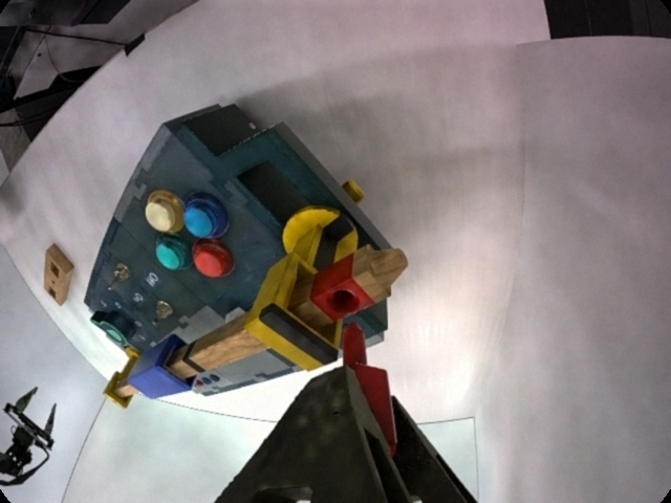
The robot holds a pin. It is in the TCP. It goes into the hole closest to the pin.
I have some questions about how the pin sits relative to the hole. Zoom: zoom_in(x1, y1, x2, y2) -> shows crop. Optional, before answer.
zoom_in(280, 250, 430, 400)
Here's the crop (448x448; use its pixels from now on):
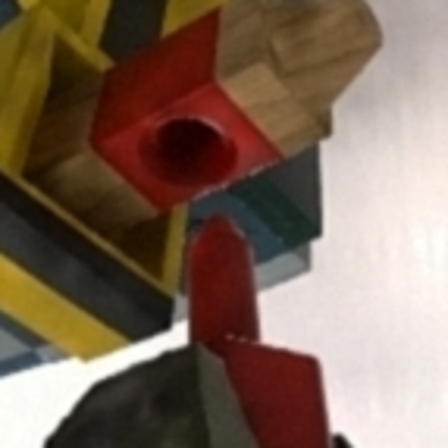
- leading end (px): [218, 222]
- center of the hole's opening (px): [187, 153]
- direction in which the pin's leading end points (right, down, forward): [0.01, -0.50, 0.86]
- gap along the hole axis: 14.5 mm
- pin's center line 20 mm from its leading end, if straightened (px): [203, 380]
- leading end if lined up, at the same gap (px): [175, 242]
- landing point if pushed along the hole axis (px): [225, 132]
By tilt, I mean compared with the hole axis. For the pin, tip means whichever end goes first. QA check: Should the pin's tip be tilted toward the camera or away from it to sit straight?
The tip should be tilted 5° toward the camera.
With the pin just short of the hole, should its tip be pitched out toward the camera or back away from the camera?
Out toward the camera
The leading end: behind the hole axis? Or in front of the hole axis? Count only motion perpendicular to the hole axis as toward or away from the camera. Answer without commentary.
in front
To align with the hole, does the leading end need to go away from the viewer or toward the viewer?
away
